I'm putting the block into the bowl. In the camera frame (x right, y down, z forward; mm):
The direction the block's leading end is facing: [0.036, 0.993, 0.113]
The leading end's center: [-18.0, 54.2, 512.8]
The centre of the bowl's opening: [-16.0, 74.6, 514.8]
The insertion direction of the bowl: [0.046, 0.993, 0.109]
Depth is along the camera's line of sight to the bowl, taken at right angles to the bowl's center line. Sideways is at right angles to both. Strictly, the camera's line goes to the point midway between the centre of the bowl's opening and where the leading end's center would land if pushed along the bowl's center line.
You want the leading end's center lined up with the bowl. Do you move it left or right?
right
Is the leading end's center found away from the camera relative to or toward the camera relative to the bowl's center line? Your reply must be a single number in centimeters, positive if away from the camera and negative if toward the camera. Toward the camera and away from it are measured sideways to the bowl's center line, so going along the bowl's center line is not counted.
0.02
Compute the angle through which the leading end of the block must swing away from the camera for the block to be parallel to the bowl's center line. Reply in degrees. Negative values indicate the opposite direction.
0
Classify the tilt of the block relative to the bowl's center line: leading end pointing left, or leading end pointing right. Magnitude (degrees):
left, 1°
